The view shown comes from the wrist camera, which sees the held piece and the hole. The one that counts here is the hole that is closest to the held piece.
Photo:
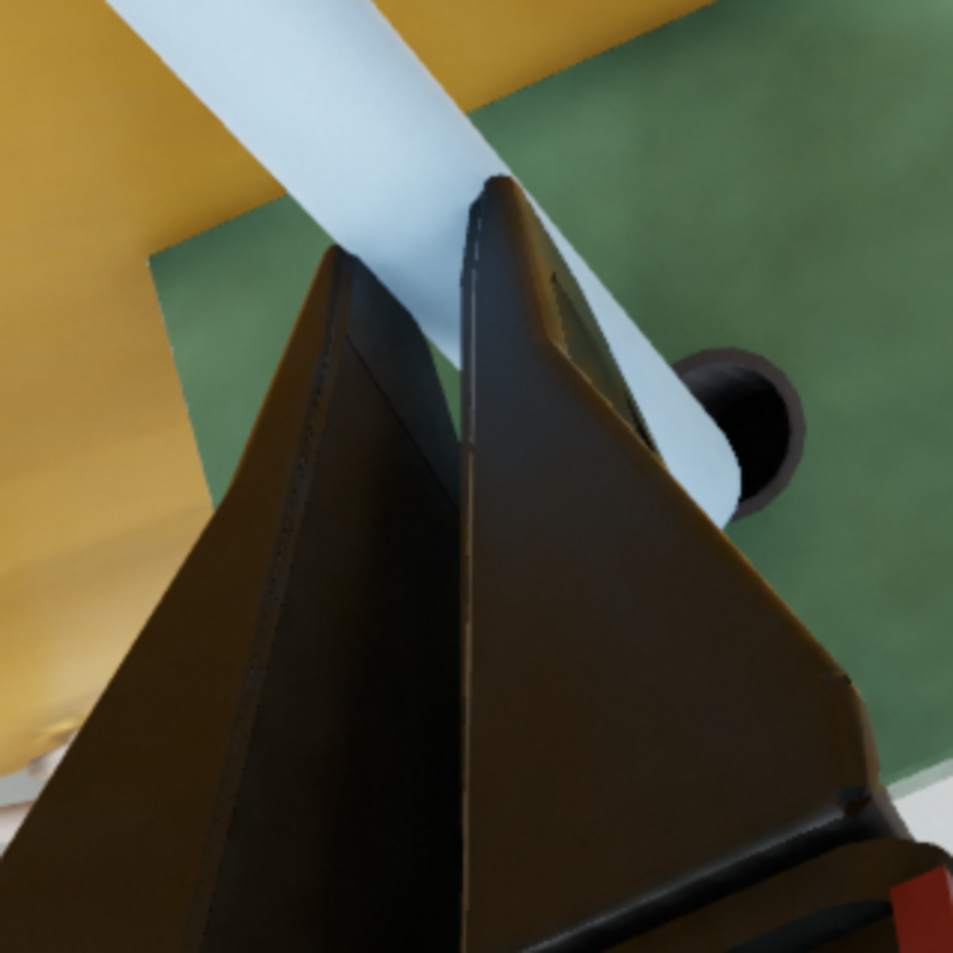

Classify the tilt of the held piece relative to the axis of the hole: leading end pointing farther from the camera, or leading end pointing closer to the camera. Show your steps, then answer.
Leading end at (684, 499)
50 mm back along its center line: (441, 225)
If it were straight, that would be at (499, 447)
The difference has a component of 149.6 px farther from the camera
At about 12.01 px/mm, that's 149.6 / 12.01 = 12.5 mm
Its rear end leans asin(12.5 / 50) = 14° that way, so its leading end points closer to the camera
Answer: Closer

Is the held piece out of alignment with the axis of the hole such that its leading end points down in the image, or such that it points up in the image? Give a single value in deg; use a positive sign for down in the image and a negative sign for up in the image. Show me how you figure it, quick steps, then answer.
Leading end at (684, 499)
50 mm back along its center line: (441, 225)
If it were straight, that would be at (499, 447)
The difference has a component of 193.9 px up in the image
At about 13.35 px/mm, that's 193.9 / 13.35 = 14.5 mm
Its rear end leans asin(14.5 / 50) = 17° that way, so its leading end points down in the image
Answer: 17

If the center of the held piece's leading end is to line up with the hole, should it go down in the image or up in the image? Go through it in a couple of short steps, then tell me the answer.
Leading end at (684, 499), hole at (718, 434)
Gap along the axis ≈ 5.4 mm
Pushed straight in, it lands at (699, 503)
Its miss has a component of 72.1 px down in the image
Scale that way ≈ 10.64 px/mm
Offset = 72.1 / 10.64 = 6.8 mm
Answer: Up
